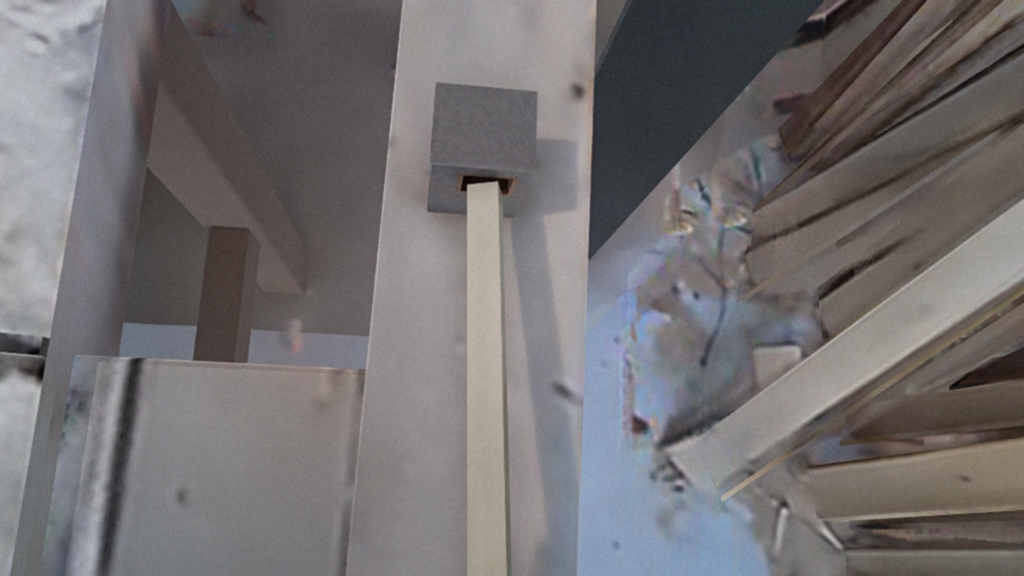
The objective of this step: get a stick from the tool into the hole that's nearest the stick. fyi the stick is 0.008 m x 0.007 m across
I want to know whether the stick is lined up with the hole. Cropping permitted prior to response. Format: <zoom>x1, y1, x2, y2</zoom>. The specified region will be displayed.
<zoom>390, 80, 600, 290</zoom>
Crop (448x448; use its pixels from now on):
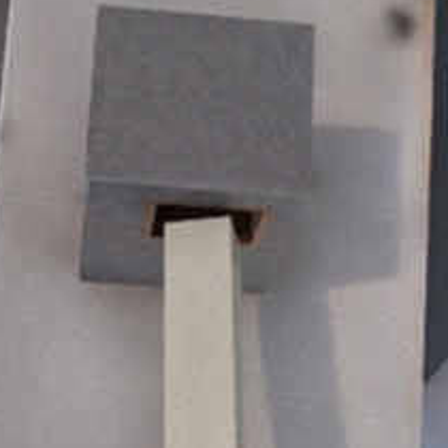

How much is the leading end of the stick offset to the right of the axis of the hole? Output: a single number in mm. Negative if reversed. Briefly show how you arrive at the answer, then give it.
Leading end at x=202, y=235, hole at x=205, y=224
Gap along the axis ≈ 3.3 mm
Pushed straight in, it lands at x=203, y=209
Its miss has a component of 2.3 px to the left
Scale that way ≈ 8.1 px/mm
Offset = 2.3 / 8.1 = 0.3 mm
Answer: -0.3

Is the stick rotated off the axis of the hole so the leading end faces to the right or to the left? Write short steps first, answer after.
Leading end at x=202, y=235
20 mm back along its center line: x=204, y=380
If it were straight, that would be at x=195, y=395
The difference has a component of 8.1 px to the right
At about 8.51 px/mm, that's 8.1 / 8.51 = 1.0 mm
Its back end leans asin(1.0 / 20) = 3° that way, so its leading end points to the left
Answer: Left

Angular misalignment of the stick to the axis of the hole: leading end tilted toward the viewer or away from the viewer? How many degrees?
14 degrees away

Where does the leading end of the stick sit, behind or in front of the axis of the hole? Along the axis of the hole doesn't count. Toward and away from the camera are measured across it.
In front

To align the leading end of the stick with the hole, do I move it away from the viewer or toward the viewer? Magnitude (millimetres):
5.1 mm away

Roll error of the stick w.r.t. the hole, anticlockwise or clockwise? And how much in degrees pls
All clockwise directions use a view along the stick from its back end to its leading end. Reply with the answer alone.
16 degrees anticlockwise
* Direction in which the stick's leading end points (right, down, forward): [-0.03, -0.90, 0.44]
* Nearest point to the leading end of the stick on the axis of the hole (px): x=204, y=249
